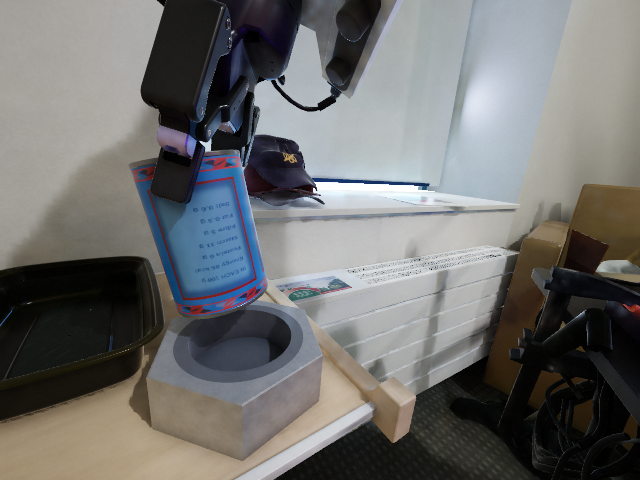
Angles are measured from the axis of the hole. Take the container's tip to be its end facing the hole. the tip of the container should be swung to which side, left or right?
left
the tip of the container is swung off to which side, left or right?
right
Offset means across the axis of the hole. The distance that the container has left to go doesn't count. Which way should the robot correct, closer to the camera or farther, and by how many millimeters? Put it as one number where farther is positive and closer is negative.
-25 mm
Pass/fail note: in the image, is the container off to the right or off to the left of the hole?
Off to the left
